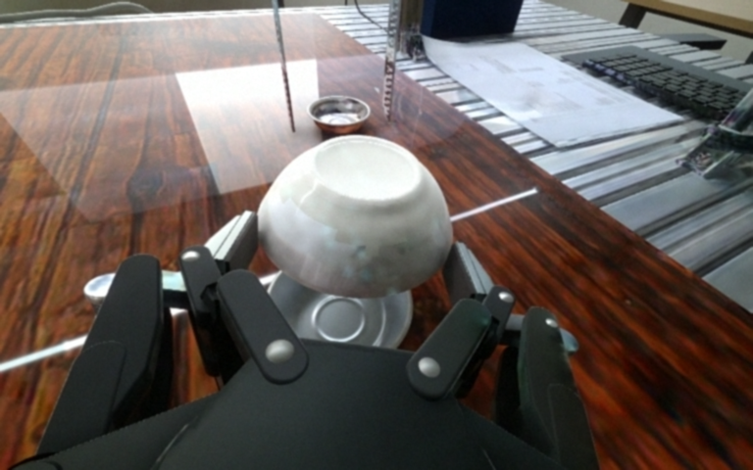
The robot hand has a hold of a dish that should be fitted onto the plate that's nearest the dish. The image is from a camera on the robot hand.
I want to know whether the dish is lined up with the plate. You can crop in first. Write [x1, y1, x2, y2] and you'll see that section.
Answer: [210, 100, 550, 440]
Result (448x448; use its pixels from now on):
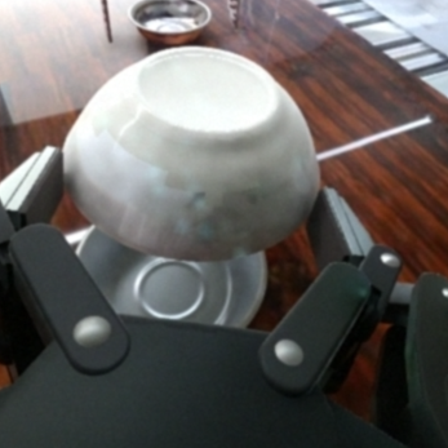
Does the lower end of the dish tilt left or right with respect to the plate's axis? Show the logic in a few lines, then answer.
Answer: Lower end at (196, 154)
30 mm back along its center line: (206, 90)
If it were straight, that would be at (198, 90)
The difference has a component of 8.2 px right
At about 2.91 px/mm, that's 8.2 / 2.91 = 2.8 mm
Its top leans asin(2.8 / 30) = 5° that way, so its lower end points left
Answer: Left
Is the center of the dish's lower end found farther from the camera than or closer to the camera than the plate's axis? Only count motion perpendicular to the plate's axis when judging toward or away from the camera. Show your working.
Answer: Lower end at (196, 154), plate at (170, 262)
Gap along the axis ≈ 28.9 mm
Pushed straight on, it lands at (195, 202)
Its miss has a component of 59.2 px farther from the camera
Scale that way ≈ 1.94 px/mm
Offset = 59.2 / 1.94 = 30.5 mm
Answer: Farther
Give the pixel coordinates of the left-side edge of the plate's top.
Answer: (69, 264)
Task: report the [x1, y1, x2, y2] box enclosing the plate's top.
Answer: [70, 189, 268, 362]
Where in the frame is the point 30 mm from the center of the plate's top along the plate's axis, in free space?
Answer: (168, 213)
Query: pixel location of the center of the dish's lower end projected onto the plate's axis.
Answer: (168, 216)
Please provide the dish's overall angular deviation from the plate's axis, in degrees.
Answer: 5°
